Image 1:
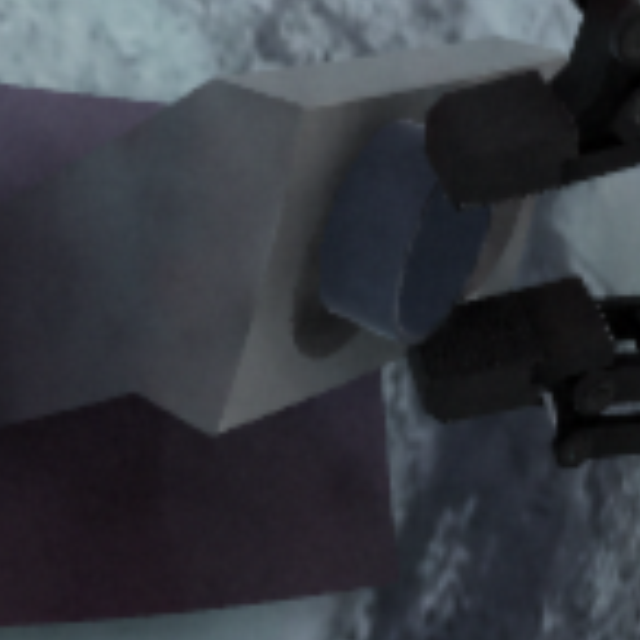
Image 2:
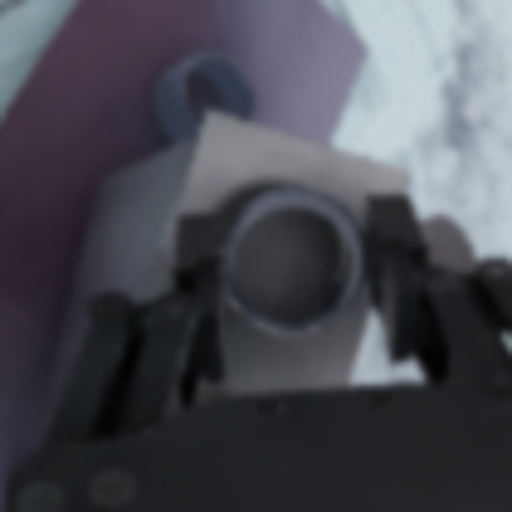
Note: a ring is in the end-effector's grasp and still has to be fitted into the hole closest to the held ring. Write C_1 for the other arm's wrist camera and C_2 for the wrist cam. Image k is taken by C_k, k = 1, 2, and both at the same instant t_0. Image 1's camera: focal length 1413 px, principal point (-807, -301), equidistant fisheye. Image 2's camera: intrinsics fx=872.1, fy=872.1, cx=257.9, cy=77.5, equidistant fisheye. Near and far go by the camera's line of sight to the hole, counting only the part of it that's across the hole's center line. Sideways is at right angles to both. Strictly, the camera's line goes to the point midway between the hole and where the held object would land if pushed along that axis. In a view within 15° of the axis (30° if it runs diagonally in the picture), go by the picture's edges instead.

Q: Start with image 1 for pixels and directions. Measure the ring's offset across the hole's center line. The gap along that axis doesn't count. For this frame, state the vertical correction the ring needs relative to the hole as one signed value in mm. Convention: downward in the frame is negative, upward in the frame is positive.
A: -6.0 mm
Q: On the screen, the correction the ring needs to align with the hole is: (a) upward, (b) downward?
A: (b) downward
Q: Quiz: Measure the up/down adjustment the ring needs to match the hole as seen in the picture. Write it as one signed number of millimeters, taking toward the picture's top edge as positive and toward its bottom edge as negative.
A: -6.0 mm
